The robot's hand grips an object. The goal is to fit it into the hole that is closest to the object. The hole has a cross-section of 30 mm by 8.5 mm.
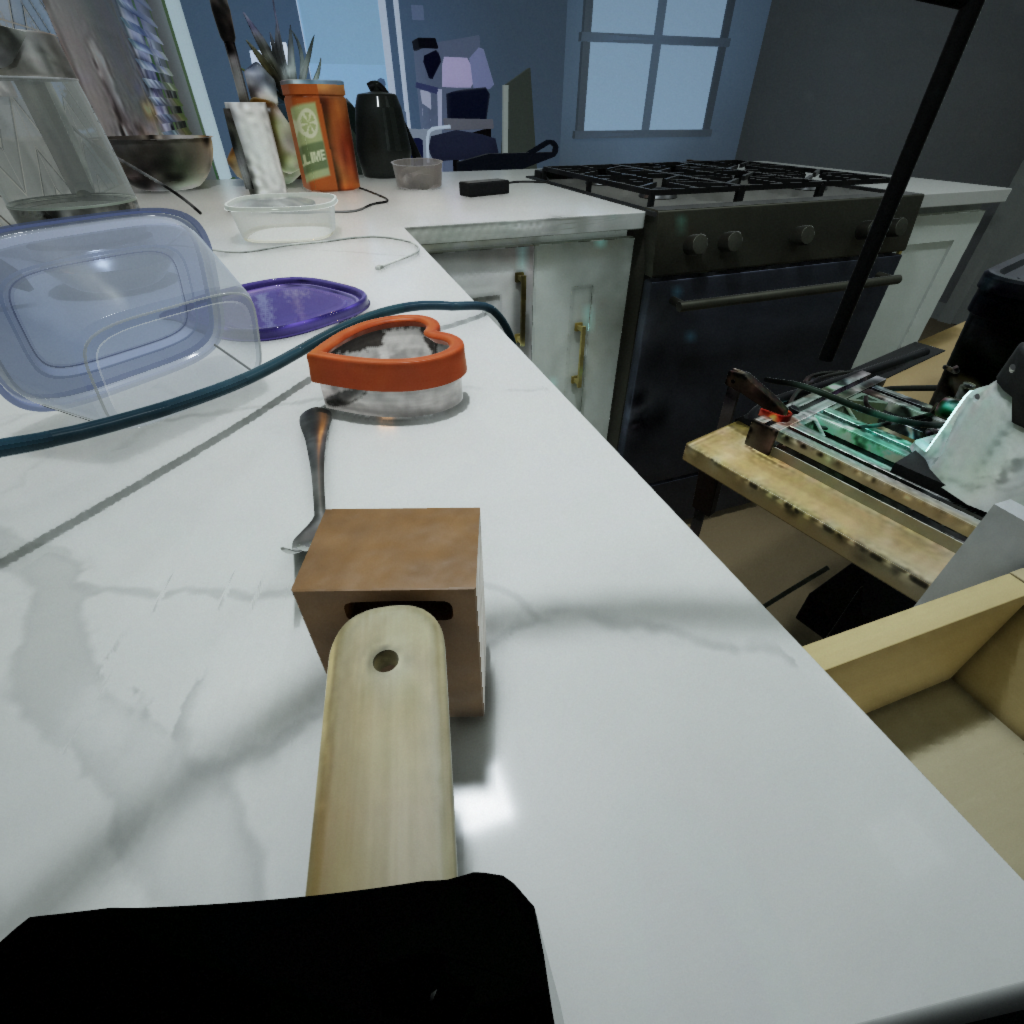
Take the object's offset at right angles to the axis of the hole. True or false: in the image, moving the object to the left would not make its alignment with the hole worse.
False

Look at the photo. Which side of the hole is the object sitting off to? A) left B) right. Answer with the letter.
A

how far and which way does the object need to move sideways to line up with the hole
2.6 mm right

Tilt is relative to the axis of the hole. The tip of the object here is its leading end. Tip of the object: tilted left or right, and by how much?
Left by 8°

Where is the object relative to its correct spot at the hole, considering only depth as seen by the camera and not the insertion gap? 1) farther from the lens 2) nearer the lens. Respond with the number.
2

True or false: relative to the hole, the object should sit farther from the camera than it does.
True

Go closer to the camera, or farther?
Farther.
